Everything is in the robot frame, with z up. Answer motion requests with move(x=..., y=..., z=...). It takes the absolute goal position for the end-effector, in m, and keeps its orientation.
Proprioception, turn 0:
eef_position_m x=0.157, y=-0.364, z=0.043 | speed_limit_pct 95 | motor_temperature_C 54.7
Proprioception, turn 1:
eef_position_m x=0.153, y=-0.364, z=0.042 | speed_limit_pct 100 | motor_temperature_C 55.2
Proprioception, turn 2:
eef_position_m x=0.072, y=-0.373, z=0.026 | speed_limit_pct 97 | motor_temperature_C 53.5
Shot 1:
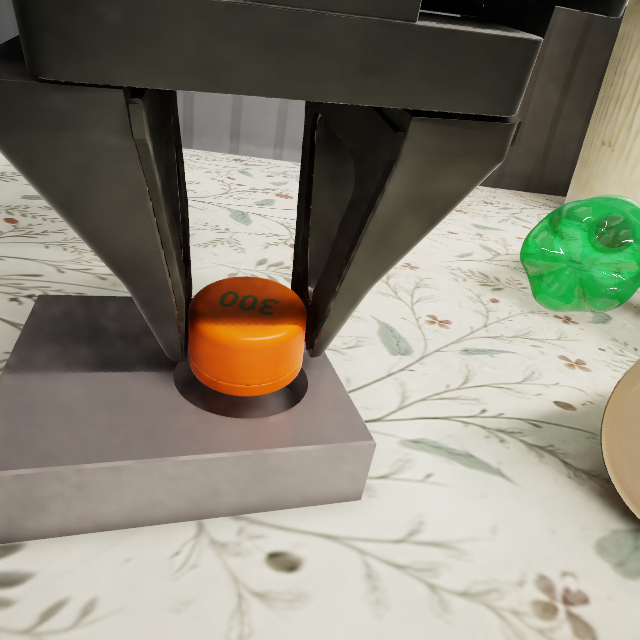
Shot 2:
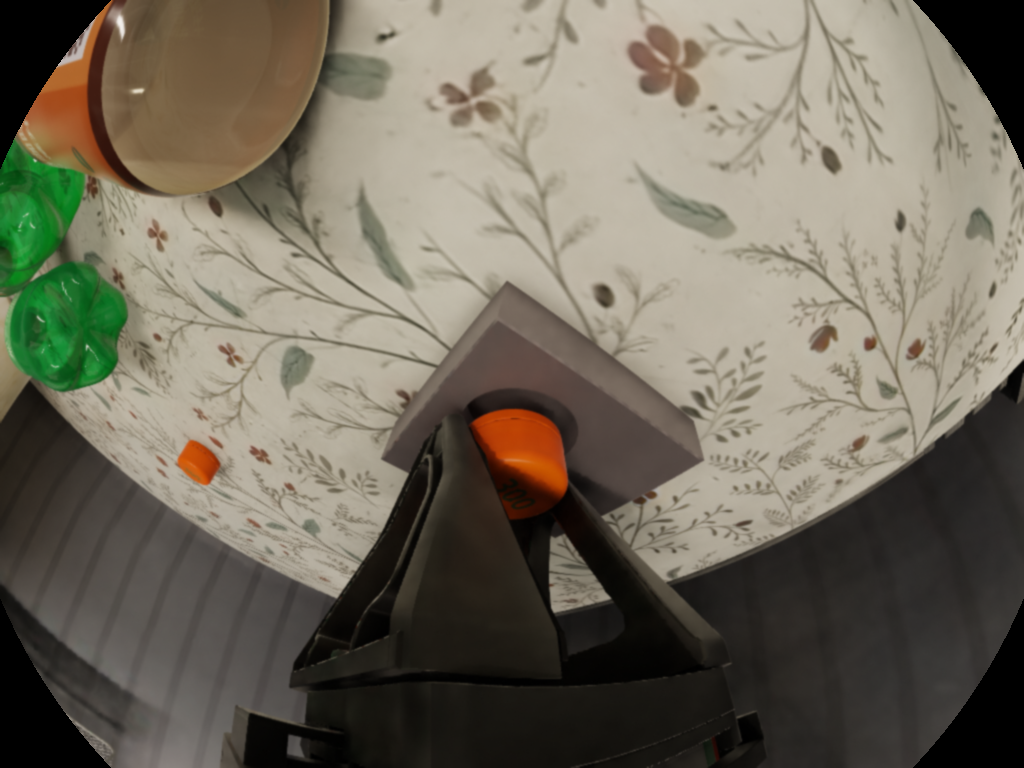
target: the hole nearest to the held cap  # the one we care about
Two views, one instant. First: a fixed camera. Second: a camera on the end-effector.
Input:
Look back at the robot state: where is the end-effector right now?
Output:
x=0.072, y=-0.373, z=0.026
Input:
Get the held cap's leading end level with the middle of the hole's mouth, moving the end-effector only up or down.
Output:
move(x=0.072, y=-0.373, z=0.021)
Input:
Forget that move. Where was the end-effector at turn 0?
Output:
x=0.157, y=-0.364, z=0.043
